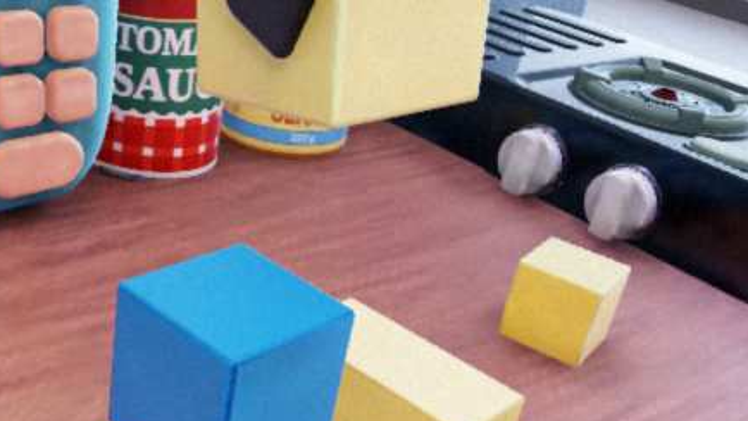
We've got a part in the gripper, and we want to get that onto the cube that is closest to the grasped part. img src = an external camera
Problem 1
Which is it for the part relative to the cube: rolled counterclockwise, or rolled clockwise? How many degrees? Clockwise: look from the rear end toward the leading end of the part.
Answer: Clockwise, 3°

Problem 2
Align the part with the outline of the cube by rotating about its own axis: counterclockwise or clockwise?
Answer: Counterclockwise

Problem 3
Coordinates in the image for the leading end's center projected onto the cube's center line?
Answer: (268, 85)

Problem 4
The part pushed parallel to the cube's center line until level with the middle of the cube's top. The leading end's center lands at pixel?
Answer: (297, 307)

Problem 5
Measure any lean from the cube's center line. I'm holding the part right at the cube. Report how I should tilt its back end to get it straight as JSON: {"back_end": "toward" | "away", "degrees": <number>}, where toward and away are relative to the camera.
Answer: {"back_end": "toward", "degrees": 6}

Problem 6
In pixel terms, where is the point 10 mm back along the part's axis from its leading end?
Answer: (340, 26)

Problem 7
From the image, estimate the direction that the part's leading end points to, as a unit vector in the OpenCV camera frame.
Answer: [-0.02, 0.91, 0.41]

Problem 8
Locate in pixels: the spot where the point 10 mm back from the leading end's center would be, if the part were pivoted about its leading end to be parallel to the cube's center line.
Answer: (348, 28)

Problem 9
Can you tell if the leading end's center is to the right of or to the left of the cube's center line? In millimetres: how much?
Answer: Right, 10.0 mm

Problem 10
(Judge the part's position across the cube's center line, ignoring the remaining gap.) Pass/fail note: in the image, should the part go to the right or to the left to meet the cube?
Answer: To the left

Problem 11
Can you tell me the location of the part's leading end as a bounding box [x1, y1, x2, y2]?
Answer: [191, 70, 481, 131]

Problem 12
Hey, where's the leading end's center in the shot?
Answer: (335, 97)

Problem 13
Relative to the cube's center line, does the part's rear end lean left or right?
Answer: Left

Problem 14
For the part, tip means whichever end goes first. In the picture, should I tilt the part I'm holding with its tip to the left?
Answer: Yes

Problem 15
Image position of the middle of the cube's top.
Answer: (237, 295)

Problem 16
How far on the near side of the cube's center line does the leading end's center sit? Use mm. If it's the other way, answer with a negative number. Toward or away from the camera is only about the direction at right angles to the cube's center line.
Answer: +0.6

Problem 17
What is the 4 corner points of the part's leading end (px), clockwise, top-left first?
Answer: (191, 92), (338, 70), (481, 101), (332, 131)

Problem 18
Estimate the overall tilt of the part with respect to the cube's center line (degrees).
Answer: 9°
